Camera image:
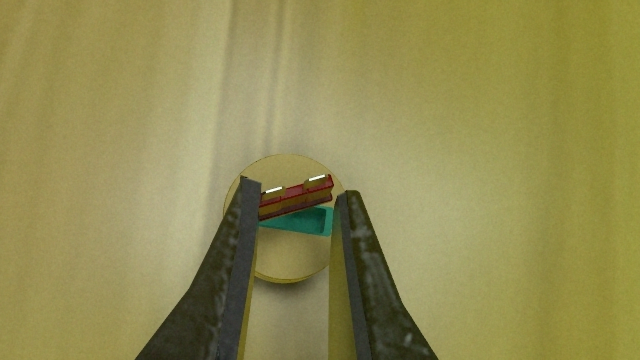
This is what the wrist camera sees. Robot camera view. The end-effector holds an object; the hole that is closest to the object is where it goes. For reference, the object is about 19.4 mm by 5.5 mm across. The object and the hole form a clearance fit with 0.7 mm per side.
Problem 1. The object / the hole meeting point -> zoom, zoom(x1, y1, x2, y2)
zoom(180, 110, 340, 270)
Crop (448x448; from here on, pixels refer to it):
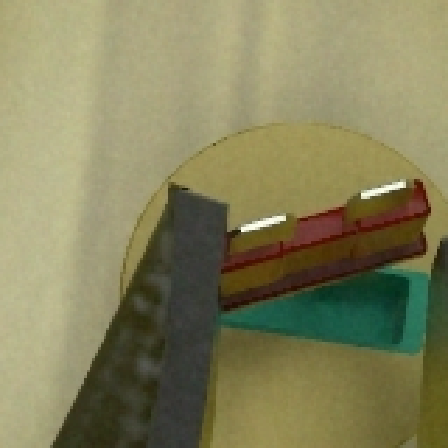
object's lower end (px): (309, 257)
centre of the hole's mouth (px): (300, 295)
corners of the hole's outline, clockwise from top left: (199, 244), (411, 277), (401, 346), (188, 314)
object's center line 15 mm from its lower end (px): (319, 219)
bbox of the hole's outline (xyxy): [188, 244, 411, 346]
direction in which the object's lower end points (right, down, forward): [-0.10, 0.23, 0.97]
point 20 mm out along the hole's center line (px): (313, 262)
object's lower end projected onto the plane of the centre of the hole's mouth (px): (295, 295)
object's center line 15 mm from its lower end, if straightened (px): (320, 225)
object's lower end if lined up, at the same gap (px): (315, 257)

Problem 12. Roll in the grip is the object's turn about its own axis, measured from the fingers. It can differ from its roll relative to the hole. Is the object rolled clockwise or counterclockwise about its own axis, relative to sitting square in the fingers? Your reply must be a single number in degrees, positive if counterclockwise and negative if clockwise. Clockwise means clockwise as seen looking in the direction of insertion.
21.1

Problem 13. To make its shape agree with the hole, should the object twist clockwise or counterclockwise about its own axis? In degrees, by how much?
clockwise, 25.1°

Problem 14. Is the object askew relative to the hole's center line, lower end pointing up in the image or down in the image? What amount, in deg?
down, 1.7°

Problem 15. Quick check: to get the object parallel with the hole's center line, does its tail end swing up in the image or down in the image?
down
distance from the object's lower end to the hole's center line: 0.5 mm
